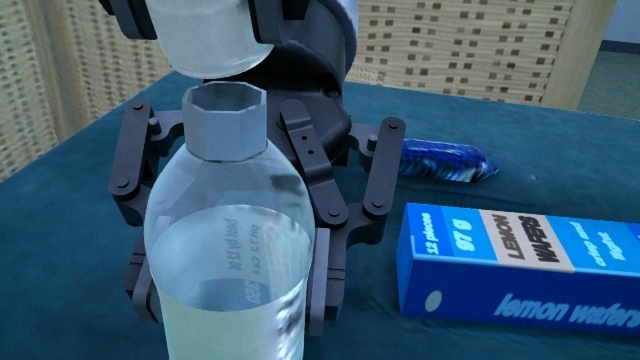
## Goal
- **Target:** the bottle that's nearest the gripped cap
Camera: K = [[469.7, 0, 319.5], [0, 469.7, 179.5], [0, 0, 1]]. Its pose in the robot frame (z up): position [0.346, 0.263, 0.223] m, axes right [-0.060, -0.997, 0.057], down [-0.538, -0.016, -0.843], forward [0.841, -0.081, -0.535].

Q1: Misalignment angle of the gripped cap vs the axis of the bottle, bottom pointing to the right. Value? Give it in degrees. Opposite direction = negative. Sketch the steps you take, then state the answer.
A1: Bottom at (222, 46)
10 mm back along its center line: (212, 13)
If it were straight, that would be at (220, 9)
The difference has a component of 7.7 px to the left
At about 3.86 px/mm, that's 7.7 / 3.86 = 2.0 mm
Its rear end leans asin(2.0 / 10) = 12° that way, so its bottom points to the right
Answer: 12

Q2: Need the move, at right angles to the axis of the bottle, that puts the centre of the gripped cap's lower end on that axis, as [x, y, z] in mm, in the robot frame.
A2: [0.2, -0.1, 0.0]

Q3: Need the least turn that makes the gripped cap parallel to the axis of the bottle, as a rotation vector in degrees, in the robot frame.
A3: [10, 16, 0]

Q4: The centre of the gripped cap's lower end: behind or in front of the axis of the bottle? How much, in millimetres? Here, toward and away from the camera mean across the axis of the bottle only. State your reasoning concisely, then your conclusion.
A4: Bottom at (222, 46), bottle at (225, 95)
Gap along the axis ≈ 14.8 mm
Pushed straight on, it lands at (224, 96)
Its miss has a component of 0.2 px toward the viewer
Scale that way ≈ 1.32 px/mm
Offset = 0.2 / 1.32 = 0.2 mm
Answer: in front, 0.2 mm

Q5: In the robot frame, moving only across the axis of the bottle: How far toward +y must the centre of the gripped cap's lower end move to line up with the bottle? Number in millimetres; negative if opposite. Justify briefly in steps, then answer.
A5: Move to the right ≈ 0.1 mm, along [0.13, -0.99, 0.00]
Move away from the viewer ≈ 0.2 mm, along [0.99, 0.13, 0.00]
y: 0.1 × -0.99 + 0.2 × 0.13 = -0.1 mm
Answer: -0.1

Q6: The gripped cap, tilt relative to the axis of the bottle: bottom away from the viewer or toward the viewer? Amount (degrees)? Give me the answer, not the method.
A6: away, 15 deg

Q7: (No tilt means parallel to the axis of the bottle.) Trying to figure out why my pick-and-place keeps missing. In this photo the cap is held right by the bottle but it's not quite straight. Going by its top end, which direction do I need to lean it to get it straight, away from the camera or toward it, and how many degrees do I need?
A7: Away from the camera, 15°

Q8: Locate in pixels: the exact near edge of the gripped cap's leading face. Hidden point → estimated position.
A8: (226, 77)

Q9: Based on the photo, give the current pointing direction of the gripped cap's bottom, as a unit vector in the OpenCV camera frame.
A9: [0.09, 0.65, 0.75]

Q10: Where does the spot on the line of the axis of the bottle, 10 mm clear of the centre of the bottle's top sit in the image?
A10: (223, 62)
